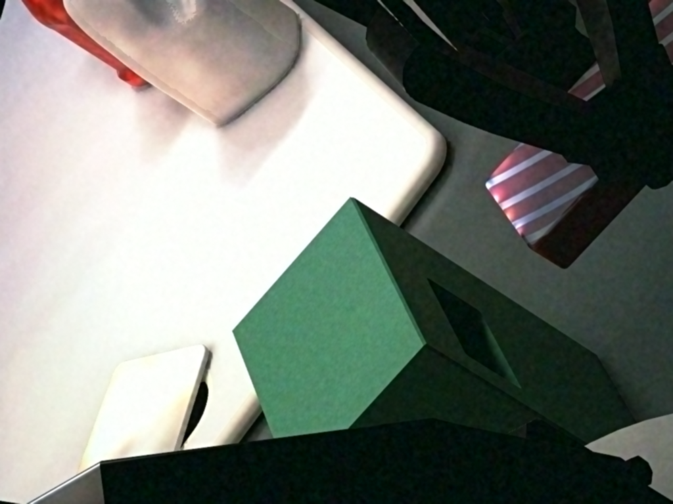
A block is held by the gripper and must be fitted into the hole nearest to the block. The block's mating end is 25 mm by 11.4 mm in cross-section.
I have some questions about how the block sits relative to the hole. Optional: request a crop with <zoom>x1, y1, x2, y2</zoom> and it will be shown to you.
<zoom>240, 80, 630, 470</zoom>
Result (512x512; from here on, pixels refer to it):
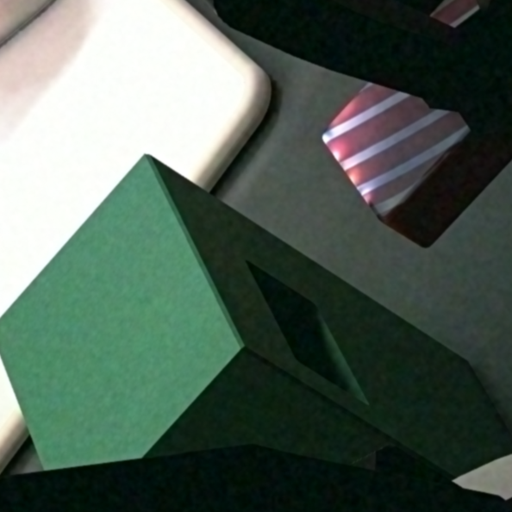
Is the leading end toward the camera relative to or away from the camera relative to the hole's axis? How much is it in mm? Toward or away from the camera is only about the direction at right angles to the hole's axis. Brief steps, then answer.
Leading end at [371, 193], hole at [306, 331]
Gap along the axis ≈ 21.7 mm
Pushed straight in, it lands at [282, 291]
Its miss has a component of 13.3 px away from the camera
Scale that way ≈ 1.58 px/mm
Offset = 13.3 / 1.58 = 8.4 mm
Final answer: away, 8.4 mm
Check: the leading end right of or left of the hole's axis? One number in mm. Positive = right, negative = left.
-7.0
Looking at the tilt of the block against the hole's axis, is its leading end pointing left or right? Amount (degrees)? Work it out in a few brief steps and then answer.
Leading end at [371, 193]
10 mm back along its center line: [414, 147]
If it were straight, that would be at [413, 147]
The difference has a component of 0.6 px right
At about 6.35 px/mm, that's 0.6 / 6.35 = 0.1 mm
Its back end leans asin(0.1 / 10) = 1° that way, so its leading end points left
Final answer: left, 1 degree
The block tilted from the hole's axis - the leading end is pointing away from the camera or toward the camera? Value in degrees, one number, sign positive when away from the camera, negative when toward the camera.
-1
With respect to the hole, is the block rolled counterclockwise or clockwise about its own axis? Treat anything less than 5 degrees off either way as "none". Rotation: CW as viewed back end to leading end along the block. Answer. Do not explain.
counterclockwise
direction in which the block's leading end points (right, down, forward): [-0.65, 0.72, 0.25]
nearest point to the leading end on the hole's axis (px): [397, 231]
